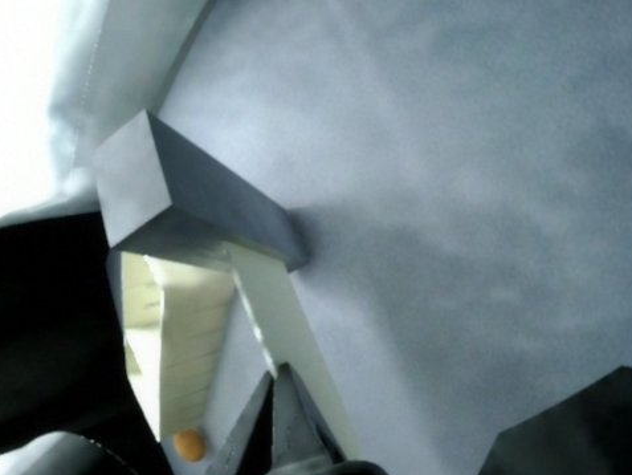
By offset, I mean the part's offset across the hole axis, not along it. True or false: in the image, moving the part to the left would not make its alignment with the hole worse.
True
